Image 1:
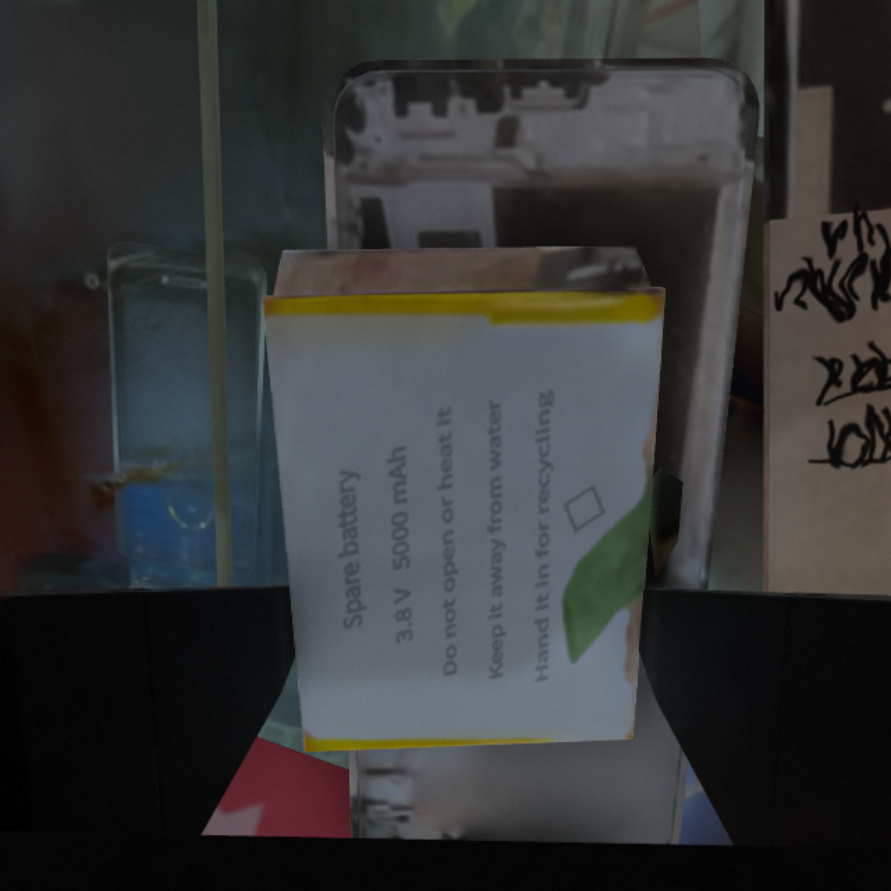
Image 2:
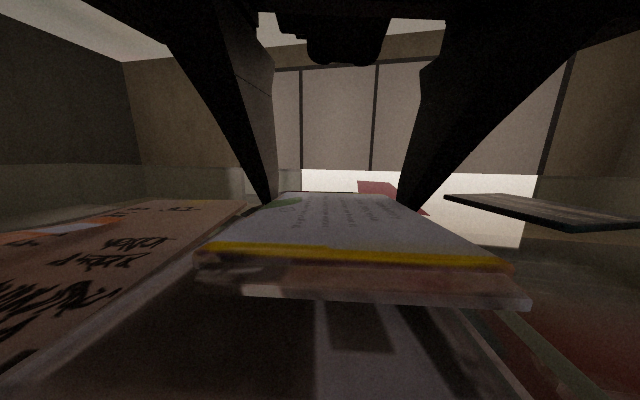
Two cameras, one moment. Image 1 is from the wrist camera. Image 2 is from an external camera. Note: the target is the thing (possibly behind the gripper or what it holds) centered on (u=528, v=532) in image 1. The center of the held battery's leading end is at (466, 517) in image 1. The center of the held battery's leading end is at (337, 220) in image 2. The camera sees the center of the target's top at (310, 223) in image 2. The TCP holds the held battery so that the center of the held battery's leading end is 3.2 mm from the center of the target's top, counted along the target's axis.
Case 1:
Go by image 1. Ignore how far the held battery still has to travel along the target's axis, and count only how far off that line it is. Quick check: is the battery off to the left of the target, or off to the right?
It's off to the left.

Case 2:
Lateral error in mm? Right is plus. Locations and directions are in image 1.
-10 mm
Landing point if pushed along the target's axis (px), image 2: (337, 228)

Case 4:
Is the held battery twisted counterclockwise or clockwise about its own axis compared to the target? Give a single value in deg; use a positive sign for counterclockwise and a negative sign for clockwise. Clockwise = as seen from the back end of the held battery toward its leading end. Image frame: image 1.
1.1

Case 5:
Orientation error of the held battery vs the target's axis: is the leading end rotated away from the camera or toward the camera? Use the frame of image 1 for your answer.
Toward

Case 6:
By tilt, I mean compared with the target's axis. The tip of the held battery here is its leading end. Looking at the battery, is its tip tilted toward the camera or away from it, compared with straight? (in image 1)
toward
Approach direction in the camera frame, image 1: [-0.02, -0.28, 0.96]
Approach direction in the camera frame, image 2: [-0.01, 0.97, 0.23]

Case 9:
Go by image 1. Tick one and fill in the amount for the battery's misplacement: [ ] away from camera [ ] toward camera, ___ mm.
Toward camera, 7 mm
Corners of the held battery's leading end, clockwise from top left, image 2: (164, 293), (286, 198), (383, 201), (552, 314)
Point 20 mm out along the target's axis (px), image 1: (545, 584)
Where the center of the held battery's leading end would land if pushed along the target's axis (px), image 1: (465, 510)
